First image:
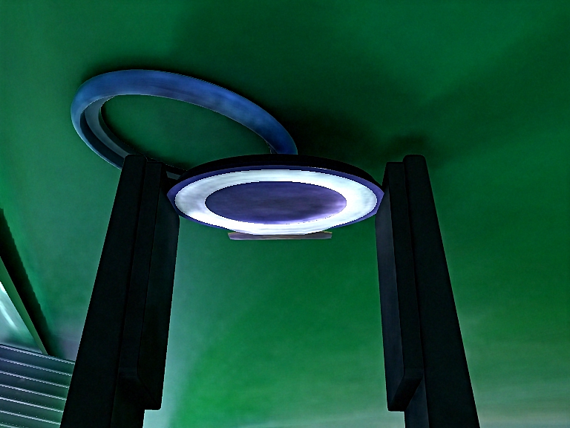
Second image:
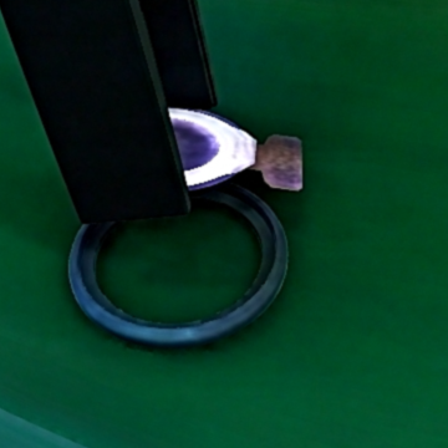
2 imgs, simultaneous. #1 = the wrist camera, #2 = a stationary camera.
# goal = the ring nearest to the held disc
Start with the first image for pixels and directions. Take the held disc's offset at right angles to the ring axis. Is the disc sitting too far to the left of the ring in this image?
No

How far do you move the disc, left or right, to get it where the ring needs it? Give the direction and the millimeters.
22.1 mm left

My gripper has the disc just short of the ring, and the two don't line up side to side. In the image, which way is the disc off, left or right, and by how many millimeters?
Right, 22.1 mm

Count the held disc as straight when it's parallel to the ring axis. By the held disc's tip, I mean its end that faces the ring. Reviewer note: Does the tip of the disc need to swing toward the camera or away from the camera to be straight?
The tip needs to swing 3° away from the camera.

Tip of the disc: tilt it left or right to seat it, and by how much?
Right by 12°

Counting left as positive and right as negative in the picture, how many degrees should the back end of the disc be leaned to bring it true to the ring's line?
12°
